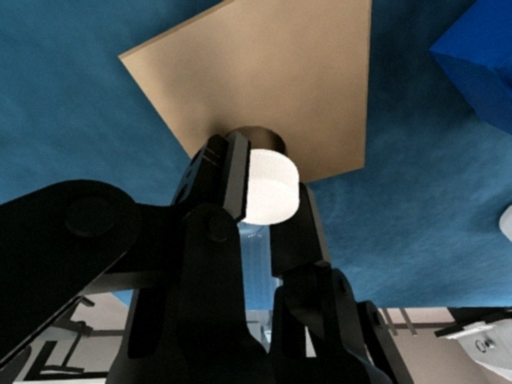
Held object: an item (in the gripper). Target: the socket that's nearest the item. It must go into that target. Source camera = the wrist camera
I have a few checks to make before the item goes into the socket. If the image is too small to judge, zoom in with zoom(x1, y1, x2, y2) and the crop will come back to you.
zoom(180, 100, 330, 250)
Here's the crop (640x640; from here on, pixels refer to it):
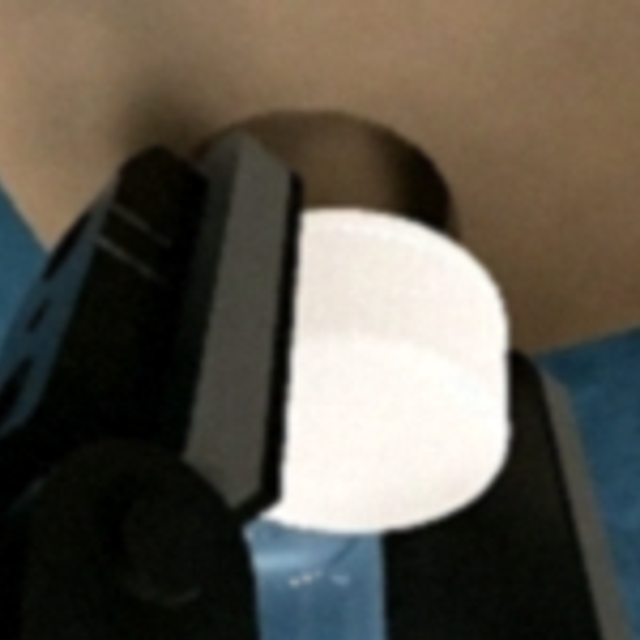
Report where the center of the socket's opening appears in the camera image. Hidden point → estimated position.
x=306, y=257
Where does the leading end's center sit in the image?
x=345, y=333
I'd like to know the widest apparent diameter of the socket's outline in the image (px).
312 px
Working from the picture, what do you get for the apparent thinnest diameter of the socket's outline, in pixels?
260 px
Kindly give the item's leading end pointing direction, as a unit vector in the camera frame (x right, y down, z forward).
[0.08, -0.78, 0.62]
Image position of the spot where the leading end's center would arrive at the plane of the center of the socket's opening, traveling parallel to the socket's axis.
x=341, y=278
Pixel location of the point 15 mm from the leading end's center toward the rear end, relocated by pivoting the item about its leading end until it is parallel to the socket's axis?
x=354, y=441
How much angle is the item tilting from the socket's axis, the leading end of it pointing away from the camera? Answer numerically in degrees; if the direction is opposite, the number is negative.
-7.0
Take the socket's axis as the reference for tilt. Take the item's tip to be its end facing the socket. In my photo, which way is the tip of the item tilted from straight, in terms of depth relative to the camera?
Toward the camera
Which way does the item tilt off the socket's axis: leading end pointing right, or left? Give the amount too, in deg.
Right, 6.6 deg
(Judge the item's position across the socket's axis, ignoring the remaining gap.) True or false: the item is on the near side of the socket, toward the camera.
False
